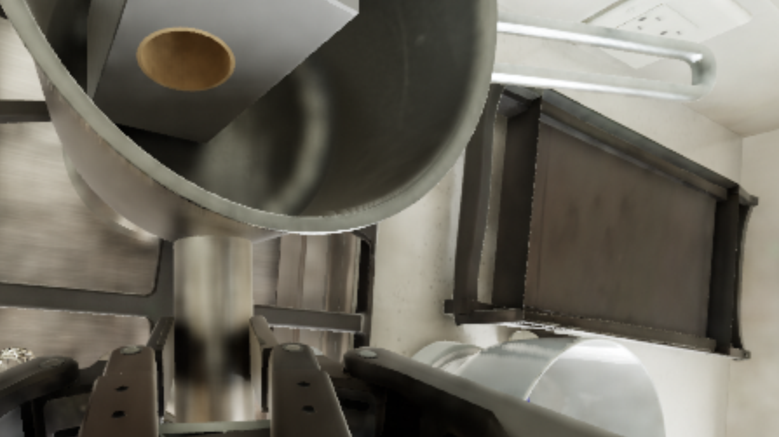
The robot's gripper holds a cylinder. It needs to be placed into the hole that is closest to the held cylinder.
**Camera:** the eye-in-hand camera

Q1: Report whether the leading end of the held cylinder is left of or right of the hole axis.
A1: right
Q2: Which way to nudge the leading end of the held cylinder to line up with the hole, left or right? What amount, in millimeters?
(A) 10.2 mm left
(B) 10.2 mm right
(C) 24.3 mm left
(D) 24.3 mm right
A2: A
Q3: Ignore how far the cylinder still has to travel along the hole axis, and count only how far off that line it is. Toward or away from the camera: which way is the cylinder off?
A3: Away from the camera
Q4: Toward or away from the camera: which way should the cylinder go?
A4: Toward the camera
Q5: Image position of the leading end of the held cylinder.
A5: [212, 244]
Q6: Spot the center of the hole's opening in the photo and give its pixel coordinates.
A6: [186, 63]
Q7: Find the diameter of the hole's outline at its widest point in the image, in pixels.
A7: 90 px
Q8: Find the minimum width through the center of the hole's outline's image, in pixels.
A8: 57 px
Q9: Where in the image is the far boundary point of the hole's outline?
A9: [188, 89]
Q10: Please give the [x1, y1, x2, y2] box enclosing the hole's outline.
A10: [141, 30, 230, 89]
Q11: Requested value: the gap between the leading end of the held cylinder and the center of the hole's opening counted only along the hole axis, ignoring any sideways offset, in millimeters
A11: 65.4 mm
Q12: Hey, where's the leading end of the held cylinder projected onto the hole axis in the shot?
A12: [186, 240]
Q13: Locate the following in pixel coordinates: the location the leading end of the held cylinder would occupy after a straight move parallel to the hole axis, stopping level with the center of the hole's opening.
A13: [213, 79]
